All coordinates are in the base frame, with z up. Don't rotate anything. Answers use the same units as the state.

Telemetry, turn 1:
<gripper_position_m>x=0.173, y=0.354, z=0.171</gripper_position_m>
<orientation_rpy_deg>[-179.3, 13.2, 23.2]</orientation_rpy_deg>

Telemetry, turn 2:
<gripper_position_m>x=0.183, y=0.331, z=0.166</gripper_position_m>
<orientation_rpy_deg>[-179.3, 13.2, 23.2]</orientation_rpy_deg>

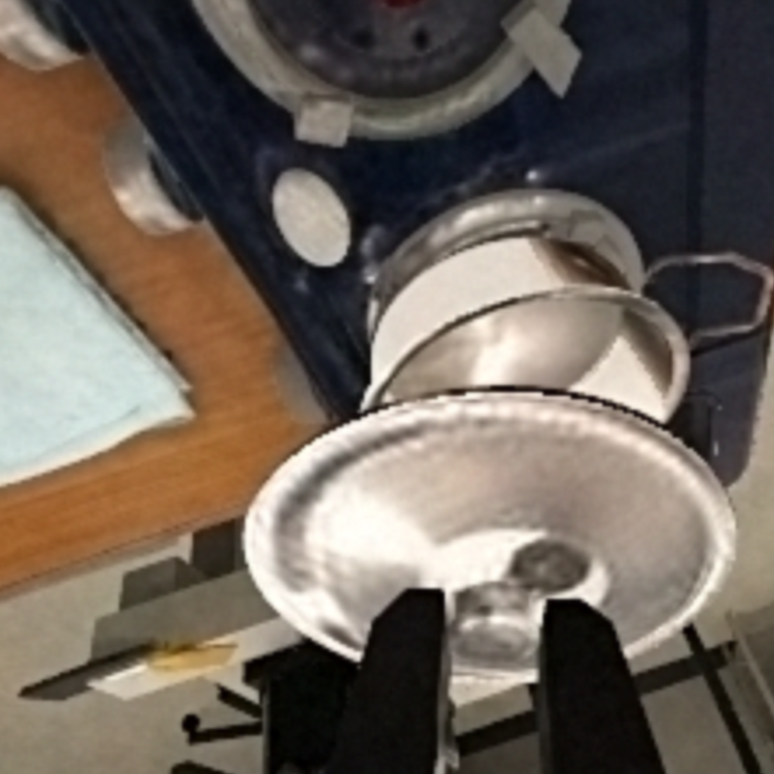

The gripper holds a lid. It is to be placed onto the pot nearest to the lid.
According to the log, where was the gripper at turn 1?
x=0.173, y=0.354, z=0.171
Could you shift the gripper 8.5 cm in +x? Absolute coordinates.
x=0.268, y=0.331, z=0.166
